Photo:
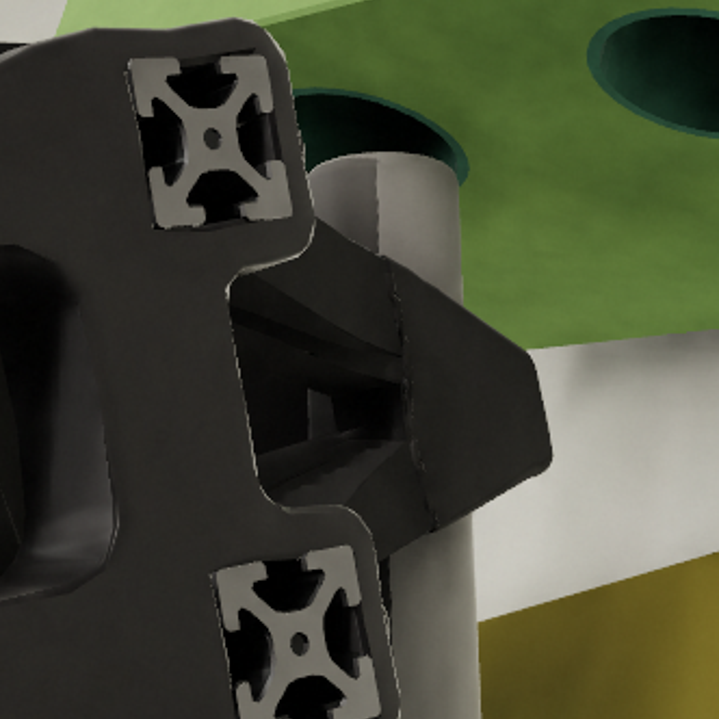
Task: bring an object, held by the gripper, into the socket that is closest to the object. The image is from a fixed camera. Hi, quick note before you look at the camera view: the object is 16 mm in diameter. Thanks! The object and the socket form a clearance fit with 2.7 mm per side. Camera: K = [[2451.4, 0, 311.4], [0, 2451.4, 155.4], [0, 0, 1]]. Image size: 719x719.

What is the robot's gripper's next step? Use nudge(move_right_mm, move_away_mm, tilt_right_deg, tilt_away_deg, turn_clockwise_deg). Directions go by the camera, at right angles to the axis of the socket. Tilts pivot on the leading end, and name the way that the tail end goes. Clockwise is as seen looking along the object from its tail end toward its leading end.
nudge(-2.6, 7.5, -17, -9, 0)

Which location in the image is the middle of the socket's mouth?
[360, 146]

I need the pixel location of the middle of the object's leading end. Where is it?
[379, 168]

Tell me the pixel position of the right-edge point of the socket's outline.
[457, 173]

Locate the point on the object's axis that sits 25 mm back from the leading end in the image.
[387, 406]

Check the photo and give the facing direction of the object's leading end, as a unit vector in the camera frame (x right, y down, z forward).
[-0.02, -0.96, 0.28]

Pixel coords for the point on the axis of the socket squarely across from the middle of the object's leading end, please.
[347, 191]

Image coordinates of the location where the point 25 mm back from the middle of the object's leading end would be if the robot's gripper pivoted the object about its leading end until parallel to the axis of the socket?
[319, 386]

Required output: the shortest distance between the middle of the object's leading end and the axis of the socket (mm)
7.9 mm
